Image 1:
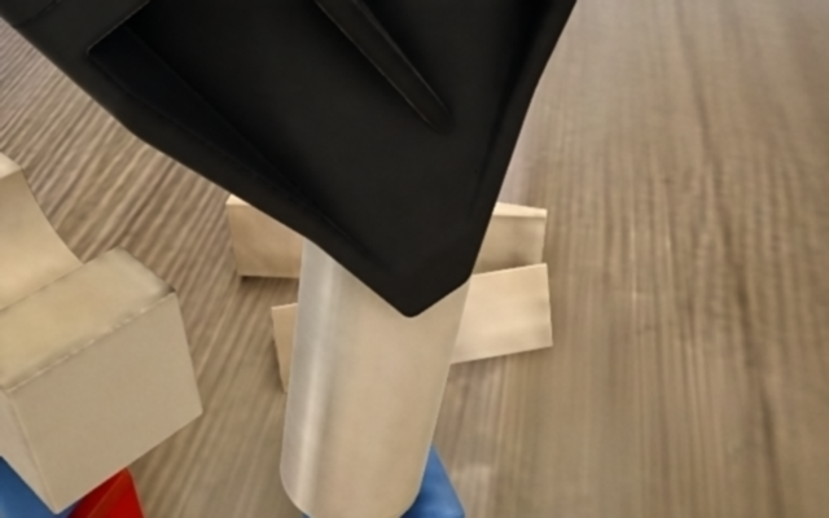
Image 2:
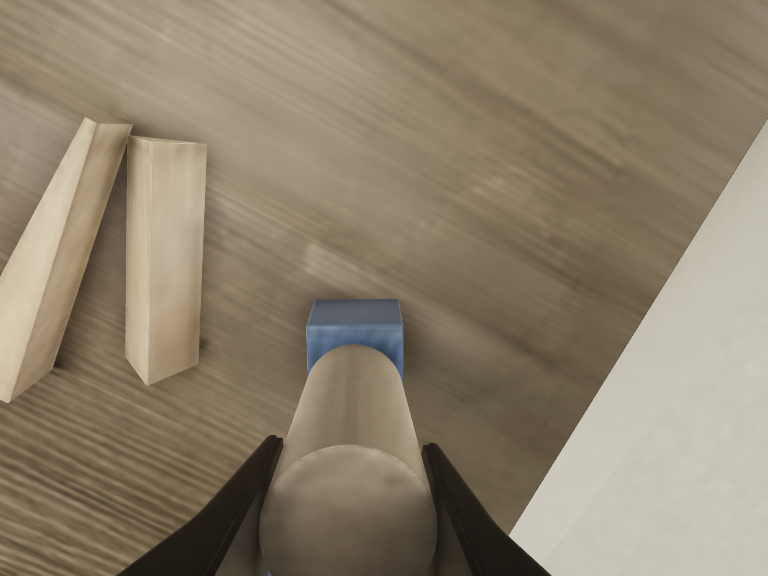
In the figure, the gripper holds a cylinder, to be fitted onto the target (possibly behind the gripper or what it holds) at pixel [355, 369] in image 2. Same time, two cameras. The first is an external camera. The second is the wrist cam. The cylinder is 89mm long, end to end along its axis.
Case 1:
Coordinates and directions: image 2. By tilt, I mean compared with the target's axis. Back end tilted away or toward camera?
toward

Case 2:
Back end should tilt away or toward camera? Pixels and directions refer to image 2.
away

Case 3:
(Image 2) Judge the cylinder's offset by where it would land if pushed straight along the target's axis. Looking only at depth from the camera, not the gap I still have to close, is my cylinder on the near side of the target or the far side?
It's on the far side.

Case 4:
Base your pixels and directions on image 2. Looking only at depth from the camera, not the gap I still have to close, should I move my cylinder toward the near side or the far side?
Toward the near side.
